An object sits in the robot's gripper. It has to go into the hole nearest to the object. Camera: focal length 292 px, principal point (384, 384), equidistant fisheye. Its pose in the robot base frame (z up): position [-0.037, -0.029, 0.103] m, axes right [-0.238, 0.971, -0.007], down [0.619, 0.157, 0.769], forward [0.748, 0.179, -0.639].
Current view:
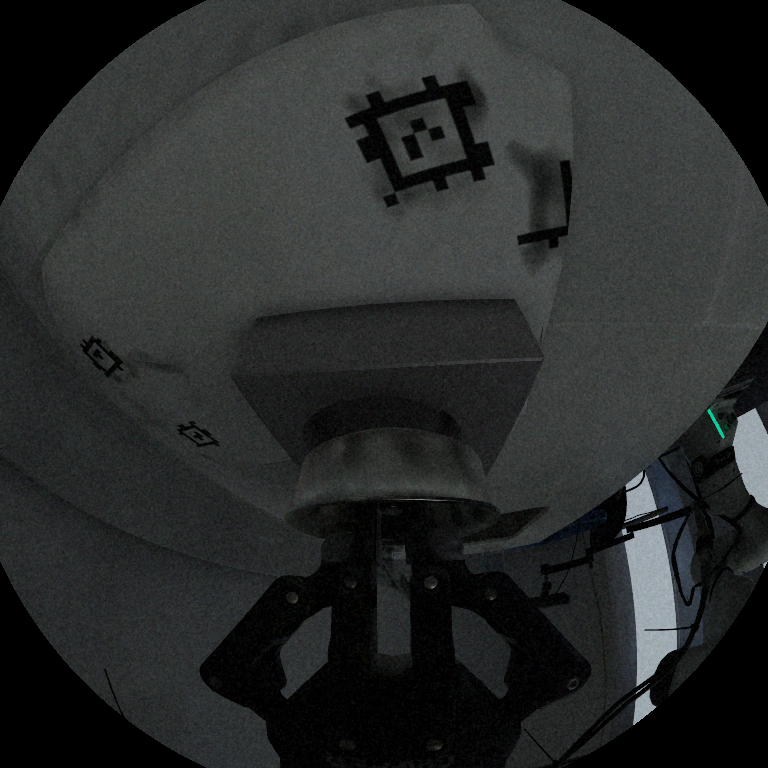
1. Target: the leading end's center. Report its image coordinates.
(391, 459)
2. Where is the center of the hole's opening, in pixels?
(381, 444)
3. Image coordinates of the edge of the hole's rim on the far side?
(382, 474)
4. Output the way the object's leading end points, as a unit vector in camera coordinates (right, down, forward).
[0.00, -0.76, 0.65]
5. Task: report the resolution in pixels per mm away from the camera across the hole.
1.0
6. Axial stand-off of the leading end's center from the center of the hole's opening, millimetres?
13.6 mm
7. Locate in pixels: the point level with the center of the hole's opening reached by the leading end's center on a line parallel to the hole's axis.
(391, 431)
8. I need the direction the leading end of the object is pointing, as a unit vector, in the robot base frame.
[0.01, 0.00, -1.00]
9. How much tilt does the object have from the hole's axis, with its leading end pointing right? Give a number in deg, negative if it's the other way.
0
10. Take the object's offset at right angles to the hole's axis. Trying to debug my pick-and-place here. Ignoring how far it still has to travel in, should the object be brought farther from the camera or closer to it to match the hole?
Farther
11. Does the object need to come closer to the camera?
No.
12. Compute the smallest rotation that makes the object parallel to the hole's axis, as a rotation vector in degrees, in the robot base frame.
[0, 1, 0]
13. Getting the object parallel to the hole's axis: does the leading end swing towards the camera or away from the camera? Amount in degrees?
1° towards
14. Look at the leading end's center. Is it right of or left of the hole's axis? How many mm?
4.2 mm right
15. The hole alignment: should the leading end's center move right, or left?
Left
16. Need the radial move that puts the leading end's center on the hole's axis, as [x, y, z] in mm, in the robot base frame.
[13.3, -1.0, 0.0]
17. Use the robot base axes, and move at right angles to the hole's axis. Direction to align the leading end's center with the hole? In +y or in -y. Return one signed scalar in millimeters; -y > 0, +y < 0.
1.0
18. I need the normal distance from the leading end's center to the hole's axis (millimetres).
13.3
